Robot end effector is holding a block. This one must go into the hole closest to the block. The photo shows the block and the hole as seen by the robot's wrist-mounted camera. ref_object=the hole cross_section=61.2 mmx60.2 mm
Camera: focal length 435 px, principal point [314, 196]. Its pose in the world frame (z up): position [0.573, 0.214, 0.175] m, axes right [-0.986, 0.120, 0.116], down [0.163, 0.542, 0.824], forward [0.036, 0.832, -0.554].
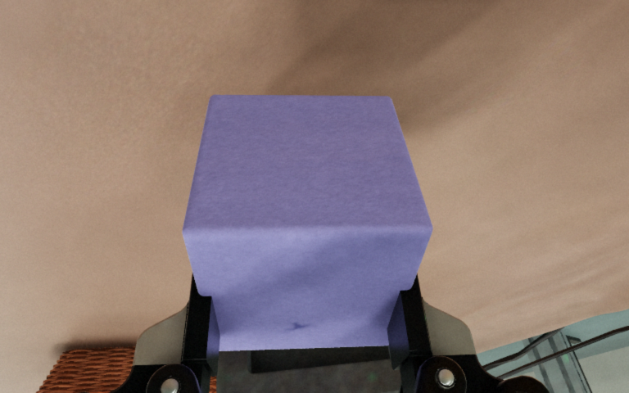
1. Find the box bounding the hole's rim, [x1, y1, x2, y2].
[244, 228, 401, 374]
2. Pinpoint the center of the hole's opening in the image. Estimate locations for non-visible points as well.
[317, 293]
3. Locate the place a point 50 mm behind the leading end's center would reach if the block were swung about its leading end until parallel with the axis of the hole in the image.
[303, 205]
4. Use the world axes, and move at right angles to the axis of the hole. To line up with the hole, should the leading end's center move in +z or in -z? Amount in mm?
-z, 2 mm
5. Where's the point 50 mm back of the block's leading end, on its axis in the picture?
[304, 182]
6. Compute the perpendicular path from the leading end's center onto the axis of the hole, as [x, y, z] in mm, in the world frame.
[-7.5, 1.2, -1.8]
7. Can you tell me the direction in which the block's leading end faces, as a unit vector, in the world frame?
[0.18, 0.97, 0.18]
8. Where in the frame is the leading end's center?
[300, 276]
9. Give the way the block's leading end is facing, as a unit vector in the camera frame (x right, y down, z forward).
[-0.04, 0.70, 0.71]
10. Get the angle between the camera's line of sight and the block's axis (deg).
34°
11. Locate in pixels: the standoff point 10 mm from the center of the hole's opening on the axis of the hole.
[318, 284]
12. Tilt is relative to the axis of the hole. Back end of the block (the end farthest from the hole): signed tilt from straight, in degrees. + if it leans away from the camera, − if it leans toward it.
10°
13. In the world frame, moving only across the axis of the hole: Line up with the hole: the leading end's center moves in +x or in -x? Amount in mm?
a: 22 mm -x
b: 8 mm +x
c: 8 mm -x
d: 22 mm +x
c
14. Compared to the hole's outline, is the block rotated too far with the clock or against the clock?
with
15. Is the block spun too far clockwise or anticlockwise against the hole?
clockwise
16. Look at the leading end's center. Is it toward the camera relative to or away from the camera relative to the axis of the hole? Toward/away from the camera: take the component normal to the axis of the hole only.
Toward
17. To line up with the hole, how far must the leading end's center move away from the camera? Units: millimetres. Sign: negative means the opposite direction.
3
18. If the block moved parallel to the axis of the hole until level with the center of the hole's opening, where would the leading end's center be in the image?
[300, 299]
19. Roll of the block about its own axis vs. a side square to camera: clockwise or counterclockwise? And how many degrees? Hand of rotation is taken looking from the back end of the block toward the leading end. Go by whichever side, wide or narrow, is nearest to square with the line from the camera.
Counterclockwise, 4°
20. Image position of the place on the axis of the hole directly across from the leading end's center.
[319, 270]
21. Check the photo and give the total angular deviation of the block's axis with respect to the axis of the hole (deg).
10°
